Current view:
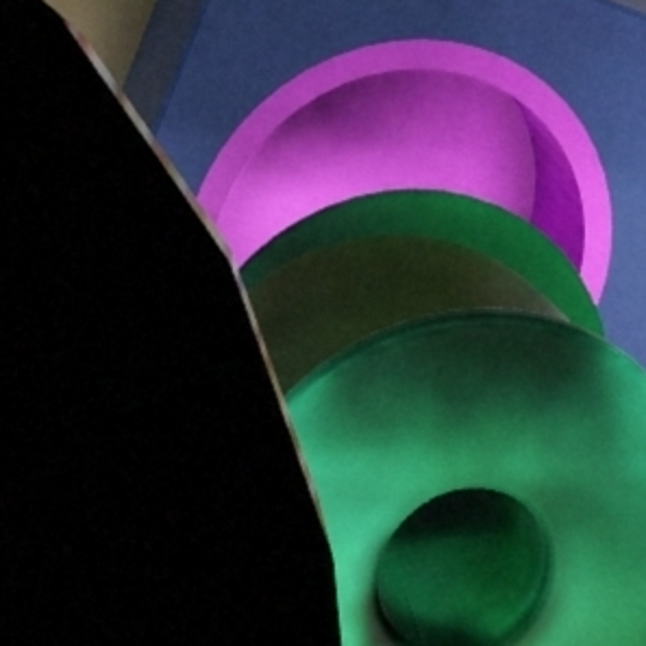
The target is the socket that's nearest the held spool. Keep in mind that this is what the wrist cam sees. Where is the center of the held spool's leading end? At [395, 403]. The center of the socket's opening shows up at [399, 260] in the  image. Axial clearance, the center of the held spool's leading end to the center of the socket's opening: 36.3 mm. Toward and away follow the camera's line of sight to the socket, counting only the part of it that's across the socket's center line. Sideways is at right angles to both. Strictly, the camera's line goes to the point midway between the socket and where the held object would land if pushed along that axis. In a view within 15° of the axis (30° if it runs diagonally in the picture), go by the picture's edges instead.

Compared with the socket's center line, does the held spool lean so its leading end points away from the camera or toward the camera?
away
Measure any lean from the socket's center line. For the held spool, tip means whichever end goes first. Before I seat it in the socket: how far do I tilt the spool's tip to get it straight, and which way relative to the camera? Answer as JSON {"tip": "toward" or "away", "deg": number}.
{"tip": "toward", "deg": 2}
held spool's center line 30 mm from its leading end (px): [455, 536]
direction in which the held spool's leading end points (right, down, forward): [-0.16, -0.27, 0.95]
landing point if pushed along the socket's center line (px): [333, 278]
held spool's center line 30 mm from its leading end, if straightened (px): [465, 543]
